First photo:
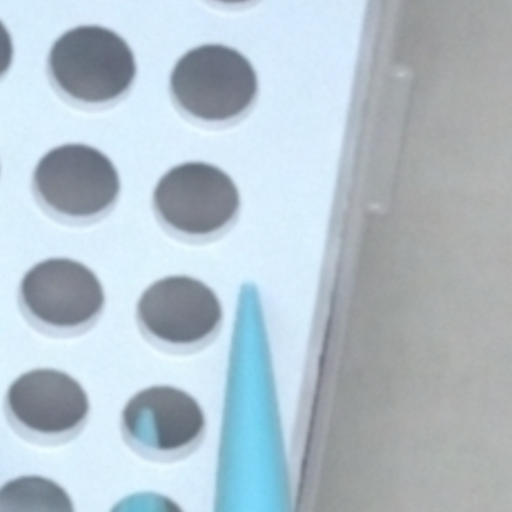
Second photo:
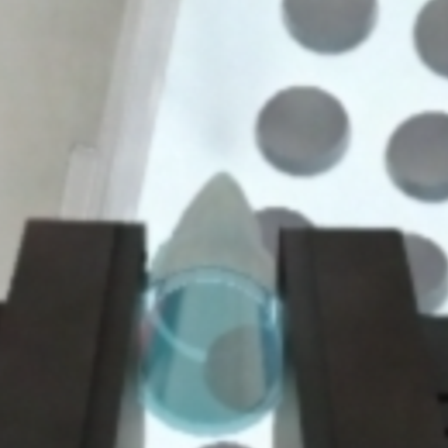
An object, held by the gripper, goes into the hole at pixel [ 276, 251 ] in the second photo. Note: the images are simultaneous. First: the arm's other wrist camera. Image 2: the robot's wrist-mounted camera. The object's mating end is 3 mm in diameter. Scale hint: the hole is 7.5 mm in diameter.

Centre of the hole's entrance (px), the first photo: (195, 205)
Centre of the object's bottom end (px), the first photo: (248, 288)
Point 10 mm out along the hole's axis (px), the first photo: (192, 241)
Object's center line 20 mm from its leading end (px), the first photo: (251, 418)
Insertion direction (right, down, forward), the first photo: [0.00, -0.39, 0.92]
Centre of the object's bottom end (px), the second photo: (223, 180)
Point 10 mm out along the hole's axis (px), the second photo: (279, 299)
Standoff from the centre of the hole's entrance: 3 mm
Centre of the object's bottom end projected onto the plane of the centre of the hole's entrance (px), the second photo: (223, 169)
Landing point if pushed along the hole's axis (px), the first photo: (249, 279)

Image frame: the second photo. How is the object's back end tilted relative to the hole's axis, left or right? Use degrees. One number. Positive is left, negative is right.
0

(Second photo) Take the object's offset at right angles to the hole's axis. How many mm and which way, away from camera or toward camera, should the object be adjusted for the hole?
7 mm away from the camera.

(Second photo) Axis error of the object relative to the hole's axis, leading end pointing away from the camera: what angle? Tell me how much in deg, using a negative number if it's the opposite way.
13

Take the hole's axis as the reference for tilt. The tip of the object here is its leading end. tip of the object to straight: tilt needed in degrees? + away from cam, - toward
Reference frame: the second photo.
-13°

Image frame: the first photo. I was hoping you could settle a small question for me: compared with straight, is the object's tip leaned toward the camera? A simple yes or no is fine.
Yes
